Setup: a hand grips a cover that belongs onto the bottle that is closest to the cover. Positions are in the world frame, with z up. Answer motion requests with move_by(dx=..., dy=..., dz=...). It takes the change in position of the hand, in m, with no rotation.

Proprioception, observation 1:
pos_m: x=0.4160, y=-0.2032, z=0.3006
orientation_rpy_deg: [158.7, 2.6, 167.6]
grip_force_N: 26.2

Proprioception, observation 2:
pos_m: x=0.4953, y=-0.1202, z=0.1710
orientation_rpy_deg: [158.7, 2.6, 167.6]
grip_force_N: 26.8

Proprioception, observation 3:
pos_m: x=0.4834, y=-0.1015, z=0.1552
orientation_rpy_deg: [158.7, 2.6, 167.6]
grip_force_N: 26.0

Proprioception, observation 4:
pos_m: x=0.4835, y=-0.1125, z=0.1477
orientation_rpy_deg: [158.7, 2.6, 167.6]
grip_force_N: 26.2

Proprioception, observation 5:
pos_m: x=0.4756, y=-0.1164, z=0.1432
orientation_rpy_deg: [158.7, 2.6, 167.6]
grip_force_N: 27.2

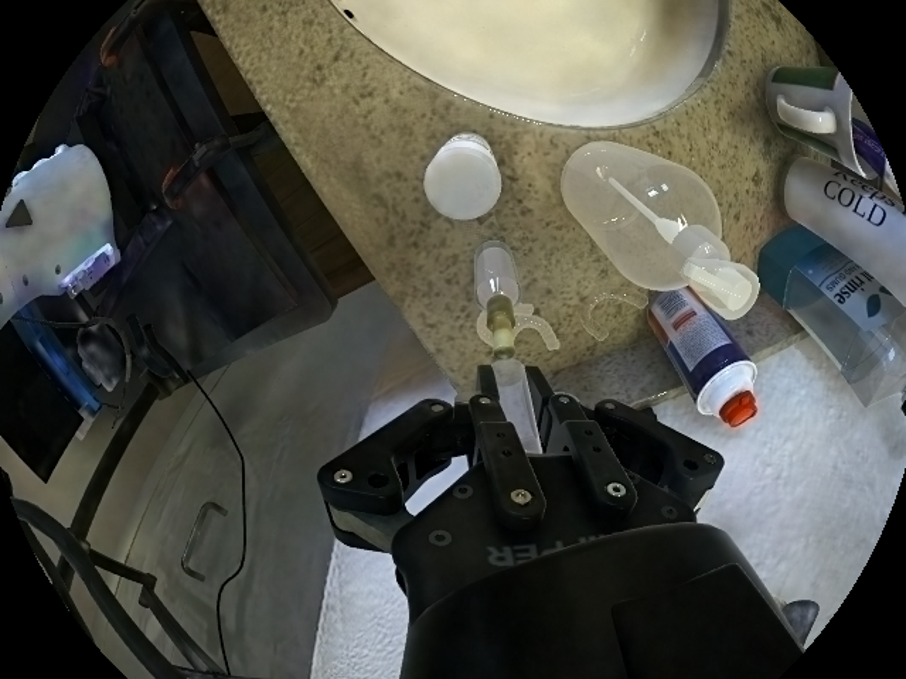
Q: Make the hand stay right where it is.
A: move_by(dx=0.0000, dy=0.0000, dz=0.0000)
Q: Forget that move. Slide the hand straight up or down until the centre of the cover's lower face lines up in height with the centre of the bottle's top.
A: move_by(dx=0.0000, dy=0.0000, dz=-0.0133)
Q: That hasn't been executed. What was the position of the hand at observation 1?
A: x=0.4160, y=-0.2032, z=0.3006
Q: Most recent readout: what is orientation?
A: [158.7, 2.6, 167.6]
